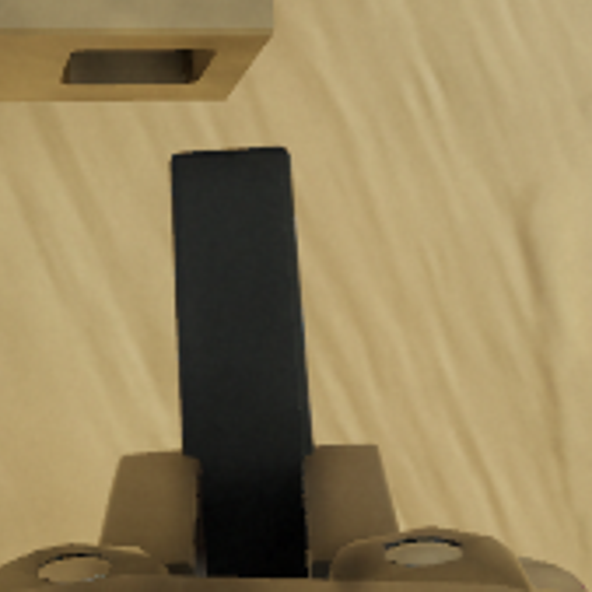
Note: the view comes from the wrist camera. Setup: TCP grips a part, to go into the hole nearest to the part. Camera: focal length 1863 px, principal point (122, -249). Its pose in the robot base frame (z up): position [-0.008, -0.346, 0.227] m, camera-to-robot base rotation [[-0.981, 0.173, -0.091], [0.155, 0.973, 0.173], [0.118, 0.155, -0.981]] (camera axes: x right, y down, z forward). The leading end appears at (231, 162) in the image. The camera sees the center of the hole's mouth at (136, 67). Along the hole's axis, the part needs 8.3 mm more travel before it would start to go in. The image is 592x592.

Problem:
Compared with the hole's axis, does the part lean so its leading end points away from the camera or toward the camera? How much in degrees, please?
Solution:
Away, 6°
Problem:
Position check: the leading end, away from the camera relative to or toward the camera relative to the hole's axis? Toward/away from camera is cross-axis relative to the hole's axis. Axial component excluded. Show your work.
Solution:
Leading end at (231, 162), hole at (136, 67)
Gap along the axis ≈ 8.3 mm
Pushed straight in, it lands at (226, 76)
Its miss has a component of 12.4 px away from the camera
Scale that way ≈ 2.55 px/mm
Offset = 12.4 / 2.55 = 4.9 mm
Answer: Away
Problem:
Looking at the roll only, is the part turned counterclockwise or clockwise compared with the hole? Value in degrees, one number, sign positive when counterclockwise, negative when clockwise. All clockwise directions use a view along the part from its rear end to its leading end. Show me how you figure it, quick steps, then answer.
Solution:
Across its leading end, its midline runs from (171, 166) to (291, 159)
Matched to the hole, that would run from (172, 162) to (290, 162)
So it's rolled about 12° counterclockwise
Answer: +12
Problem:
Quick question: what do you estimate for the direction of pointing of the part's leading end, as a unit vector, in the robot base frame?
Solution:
[-0.16, -0.77, -0.62]
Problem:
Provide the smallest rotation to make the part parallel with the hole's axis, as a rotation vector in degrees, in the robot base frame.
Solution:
[-5, 1, 1]
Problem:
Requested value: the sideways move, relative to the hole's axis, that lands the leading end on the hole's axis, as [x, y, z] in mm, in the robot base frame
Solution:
[8.7, -3.6, 2.9]
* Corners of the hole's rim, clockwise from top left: (70, 49), (218, 49), (196, 83), (58, 84)
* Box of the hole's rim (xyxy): [58, 49, 218, 84]
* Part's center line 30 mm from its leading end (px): (252, 502)
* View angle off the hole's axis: 76°
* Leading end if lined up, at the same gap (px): (139, 156)
